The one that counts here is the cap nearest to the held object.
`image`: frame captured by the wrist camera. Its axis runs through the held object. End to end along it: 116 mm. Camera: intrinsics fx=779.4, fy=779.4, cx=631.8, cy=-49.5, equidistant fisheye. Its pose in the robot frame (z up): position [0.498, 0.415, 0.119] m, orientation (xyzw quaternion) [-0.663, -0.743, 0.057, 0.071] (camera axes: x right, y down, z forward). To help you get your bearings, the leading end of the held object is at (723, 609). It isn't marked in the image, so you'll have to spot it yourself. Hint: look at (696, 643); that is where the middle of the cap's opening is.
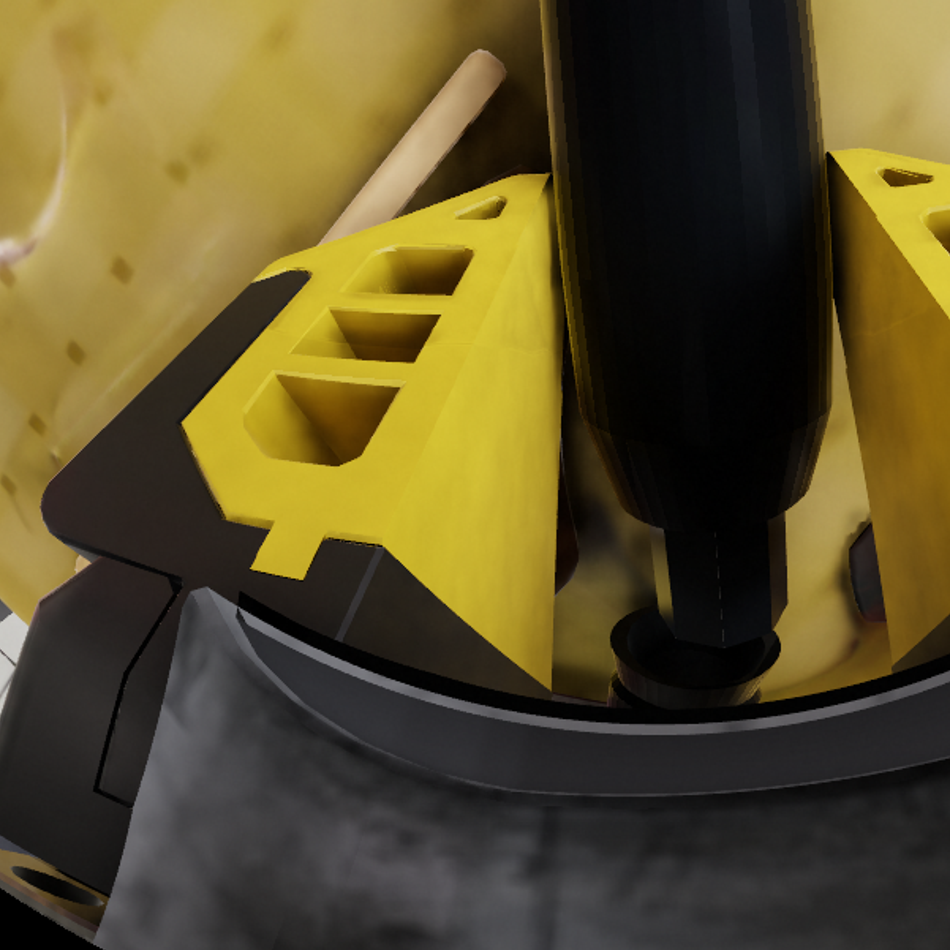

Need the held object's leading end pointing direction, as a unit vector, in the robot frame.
[0.98, 0.19, -0.01]

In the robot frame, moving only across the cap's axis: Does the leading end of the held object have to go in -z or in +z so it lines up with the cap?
-z

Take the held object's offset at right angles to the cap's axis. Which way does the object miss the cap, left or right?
right

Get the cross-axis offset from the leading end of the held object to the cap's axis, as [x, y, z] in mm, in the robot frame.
[0.0, -2.5, -2.3]

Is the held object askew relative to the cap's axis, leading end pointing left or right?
Right

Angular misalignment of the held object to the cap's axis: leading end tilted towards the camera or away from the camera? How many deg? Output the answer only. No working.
2.8° away

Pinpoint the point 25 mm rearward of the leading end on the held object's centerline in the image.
(715, 478)

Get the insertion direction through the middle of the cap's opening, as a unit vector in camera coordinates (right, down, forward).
[-0.11, 0.98, -0.17]

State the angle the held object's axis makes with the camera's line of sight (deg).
50.5

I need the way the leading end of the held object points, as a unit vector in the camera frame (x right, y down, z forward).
[0.08, 0.98, -0.16]

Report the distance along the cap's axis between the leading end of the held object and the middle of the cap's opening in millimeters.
9 mm

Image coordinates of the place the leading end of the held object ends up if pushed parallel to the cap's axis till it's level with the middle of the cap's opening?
(714, 652)

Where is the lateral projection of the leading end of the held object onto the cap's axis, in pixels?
(705, 601)
